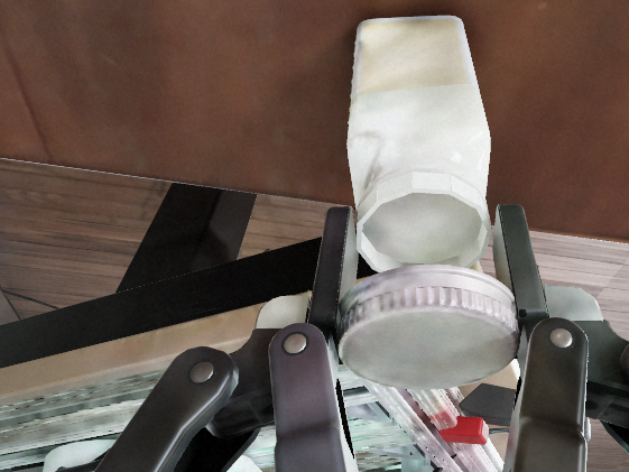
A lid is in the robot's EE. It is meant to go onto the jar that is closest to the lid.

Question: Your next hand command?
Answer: Tilt the lid's back end 4.2 degrees toward the viewer, pivoting on its leading end. Then slide it straight on.
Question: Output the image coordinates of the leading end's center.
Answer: x=426, y=316
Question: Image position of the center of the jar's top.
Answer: x=423, y=240
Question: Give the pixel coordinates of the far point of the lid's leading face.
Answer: x=429, y=357
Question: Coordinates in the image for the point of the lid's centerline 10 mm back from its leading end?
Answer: x=428, y=354
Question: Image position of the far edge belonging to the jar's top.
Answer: x=426, y=282
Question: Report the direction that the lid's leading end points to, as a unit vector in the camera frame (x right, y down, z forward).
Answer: [-0.03, -0.78, 0.63]
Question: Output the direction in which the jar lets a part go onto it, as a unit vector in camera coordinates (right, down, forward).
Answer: [-0.04, -0.73, 0.68]
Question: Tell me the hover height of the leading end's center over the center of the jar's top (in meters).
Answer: 0.0259
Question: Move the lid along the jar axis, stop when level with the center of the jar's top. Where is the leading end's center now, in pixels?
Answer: x=422, y=240
